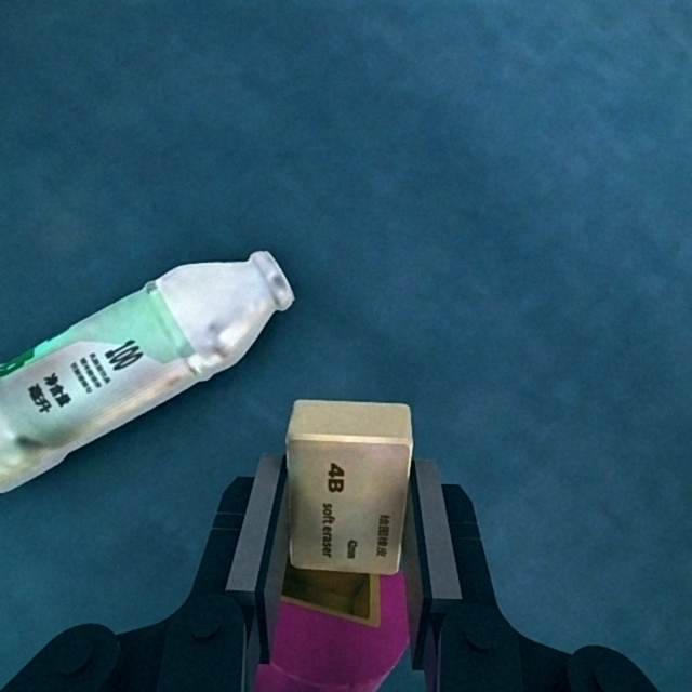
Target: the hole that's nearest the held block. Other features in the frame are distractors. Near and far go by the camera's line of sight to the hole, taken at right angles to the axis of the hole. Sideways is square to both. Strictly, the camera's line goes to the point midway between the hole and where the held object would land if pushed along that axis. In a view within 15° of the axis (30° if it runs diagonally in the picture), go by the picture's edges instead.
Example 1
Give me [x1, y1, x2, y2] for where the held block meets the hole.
[180, 330, 530, 680]
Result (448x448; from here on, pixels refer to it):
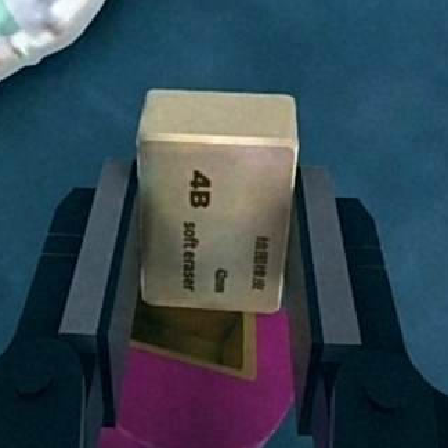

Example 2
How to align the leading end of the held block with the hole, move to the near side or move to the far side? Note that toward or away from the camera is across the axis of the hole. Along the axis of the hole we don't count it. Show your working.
Leading end at (212, 285), hole at (182, 322)
Gap along the axis ≈ 18.9 mm
Pushed straight in, it lands at (181, 341)
Its miss has a component of 16.4 px to the near side
Scale that way ≈ 3.81 px/mm
Offset = 16.4 / 3.81 = 4.3 mm
Final answer: far side

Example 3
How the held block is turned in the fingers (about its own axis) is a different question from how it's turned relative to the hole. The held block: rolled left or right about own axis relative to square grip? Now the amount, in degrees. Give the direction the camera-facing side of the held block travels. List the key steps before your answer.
Across its leading end, its midline runs from (147, 281) to (278, 289)
Square in the fingers, that would run from (147, 283) to (278, 287)
So it's rolled about 1° left
Final answer: left, 1 deg

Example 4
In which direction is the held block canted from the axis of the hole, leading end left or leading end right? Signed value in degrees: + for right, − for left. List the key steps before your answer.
Leading end at (212, 285)
30 mm back along its center line: (214, 174)
If it were straight, that would be at (271, 180)
The difference has a component of 52.3 px left
At about 5.58 px/mm, that's 52.3 / 5.58 = 9.4 mm
Its rear end leans asin(9.4 / 30) = 18° that way, so its leading end points right
Final answer: +18

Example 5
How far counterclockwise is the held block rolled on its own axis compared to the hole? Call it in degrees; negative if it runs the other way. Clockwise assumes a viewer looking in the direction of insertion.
0

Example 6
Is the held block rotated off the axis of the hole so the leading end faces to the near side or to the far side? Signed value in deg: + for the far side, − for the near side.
+9

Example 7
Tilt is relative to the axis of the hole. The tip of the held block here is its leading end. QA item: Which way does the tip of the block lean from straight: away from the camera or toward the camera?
The tip leans 9° away from the camera.

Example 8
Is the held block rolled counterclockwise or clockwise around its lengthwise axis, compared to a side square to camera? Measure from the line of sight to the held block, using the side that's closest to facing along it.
clockwise

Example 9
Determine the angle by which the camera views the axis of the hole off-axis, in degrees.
40 deg

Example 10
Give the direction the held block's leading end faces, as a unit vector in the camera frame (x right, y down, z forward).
[-0.01, 0.86, 0.51]

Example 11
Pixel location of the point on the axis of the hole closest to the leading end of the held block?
(213, 267)
